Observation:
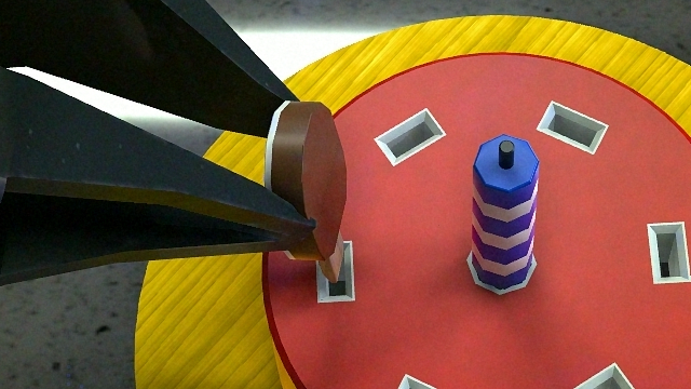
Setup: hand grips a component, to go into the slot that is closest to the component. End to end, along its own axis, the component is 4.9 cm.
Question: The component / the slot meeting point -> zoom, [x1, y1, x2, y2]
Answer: [230, 190, 410, 370]
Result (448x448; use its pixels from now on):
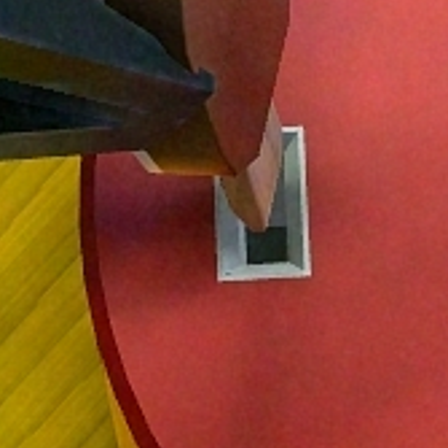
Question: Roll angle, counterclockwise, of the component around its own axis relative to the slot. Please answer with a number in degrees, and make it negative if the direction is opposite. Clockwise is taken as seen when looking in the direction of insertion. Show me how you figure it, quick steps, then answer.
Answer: Across its leading end, its midline runs from (254, 196) to (277, 197)
Matched to the slot, that would run from (254, 198) to (277, 195)
So it's rolled about 12° clockwise
So: -12
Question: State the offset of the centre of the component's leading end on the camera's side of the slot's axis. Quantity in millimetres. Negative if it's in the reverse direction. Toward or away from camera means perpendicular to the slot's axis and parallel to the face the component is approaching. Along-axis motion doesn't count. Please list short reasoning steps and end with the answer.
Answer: Leading end at (266, 196), slot at (260, 203)
Gap along the axis ≈ 2.7 mm
Pushed straight in, it lands at (267, 208)
Its miss has a component of 6.2 px closer to the camera
Scale that way ≈ 10.71 px/mm
Offset = 6.2 / 10.71 = 0.6 mm
So: 0.6
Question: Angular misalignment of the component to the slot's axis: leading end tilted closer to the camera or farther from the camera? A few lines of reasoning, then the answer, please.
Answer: If it were straight, the component would be seen about 23° from end-on
It's seen about 37° from end-on
Its top leans 37 - 23 = 14° farther from the camera, so its leading end points closer to the camera
So: Closer
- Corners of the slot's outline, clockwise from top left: (224, 142), (291, 138), (297, 265), (229, 269)
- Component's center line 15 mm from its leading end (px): (231, 95)
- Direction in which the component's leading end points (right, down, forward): [0.19, 0.59, 0.78]
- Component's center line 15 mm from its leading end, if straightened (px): (257, 128)
